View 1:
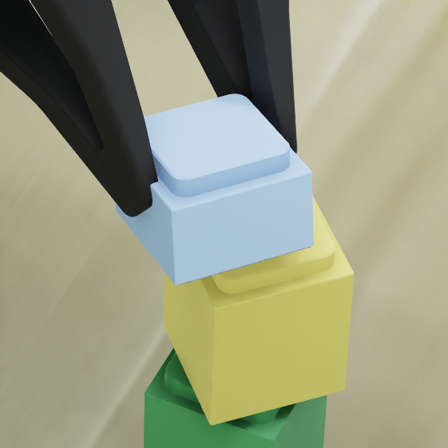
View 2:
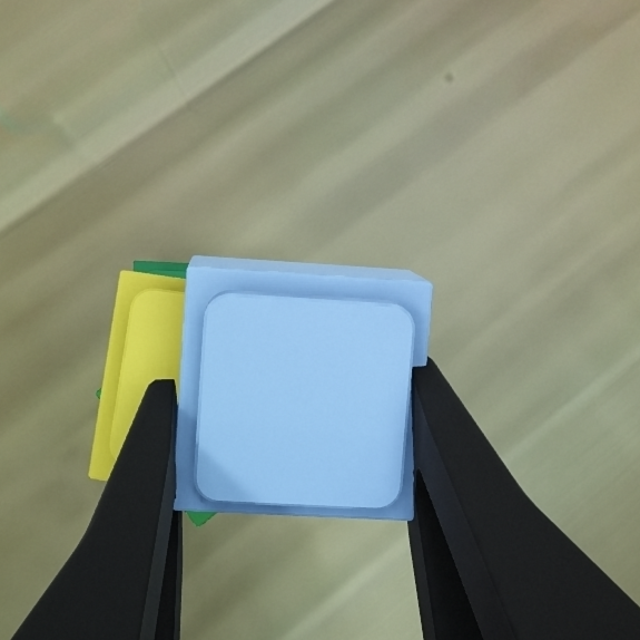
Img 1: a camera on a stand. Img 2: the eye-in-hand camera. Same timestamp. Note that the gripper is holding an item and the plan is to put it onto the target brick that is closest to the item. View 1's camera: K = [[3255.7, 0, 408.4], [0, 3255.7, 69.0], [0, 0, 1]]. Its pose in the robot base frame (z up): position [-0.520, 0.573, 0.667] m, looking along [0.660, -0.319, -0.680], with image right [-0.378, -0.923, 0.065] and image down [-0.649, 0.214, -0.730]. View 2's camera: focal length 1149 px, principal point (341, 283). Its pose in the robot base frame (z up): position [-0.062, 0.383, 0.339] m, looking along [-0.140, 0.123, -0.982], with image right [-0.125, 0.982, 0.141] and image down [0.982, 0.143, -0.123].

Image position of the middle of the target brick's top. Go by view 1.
(260, 224)

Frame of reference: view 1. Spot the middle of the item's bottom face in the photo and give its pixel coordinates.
(214, 230)

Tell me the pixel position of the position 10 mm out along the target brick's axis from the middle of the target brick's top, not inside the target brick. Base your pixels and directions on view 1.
(261, 191)

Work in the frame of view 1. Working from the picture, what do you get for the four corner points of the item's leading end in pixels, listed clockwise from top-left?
(115, 213), (251, 175), (314, 248), (175, 288)

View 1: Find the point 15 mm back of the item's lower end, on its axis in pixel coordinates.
(211, 170)

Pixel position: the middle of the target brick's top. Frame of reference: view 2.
(209, 385)

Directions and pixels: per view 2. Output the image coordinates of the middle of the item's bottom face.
(294, 371)

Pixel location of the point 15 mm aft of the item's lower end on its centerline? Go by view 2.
(300, 390)

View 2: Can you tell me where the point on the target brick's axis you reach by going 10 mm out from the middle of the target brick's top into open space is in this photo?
(211, 382)

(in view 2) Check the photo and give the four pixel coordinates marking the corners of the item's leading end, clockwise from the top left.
(191, 254), (410, 269), (393, 483), (177, 472)

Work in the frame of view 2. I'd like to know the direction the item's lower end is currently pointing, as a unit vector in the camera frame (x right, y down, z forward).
[-0.10, -0.10, 0.99]

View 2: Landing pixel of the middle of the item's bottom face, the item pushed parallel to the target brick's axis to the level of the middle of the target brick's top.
(290, 372)

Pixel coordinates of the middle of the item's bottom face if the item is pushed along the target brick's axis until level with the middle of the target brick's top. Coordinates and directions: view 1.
(213, 248)

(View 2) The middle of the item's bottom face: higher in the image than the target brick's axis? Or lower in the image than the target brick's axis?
Higher

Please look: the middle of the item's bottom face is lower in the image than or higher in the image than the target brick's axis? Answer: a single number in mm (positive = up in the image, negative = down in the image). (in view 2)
+2

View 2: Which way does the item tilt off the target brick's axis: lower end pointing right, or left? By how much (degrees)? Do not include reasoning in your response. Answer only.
2° right

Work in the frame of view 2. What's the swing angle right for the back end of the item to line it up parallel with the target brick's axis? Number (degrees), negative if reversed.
+2

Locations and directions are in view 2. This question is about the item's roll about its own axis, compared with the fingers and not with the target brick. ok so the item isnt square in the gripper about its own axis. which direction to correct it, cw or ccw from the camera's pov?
ccw

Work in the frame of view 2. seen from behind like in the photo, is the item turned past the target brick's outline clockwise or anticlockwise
anticlockwise

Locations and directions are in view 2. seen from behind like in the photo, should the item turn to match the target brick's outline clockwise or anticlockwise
clockwise

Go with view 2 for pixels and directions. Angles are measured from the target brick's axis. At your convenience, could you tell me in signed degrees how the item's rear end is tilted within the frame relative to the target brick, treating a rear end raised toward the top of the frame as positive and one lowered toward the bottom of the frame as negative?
-13°
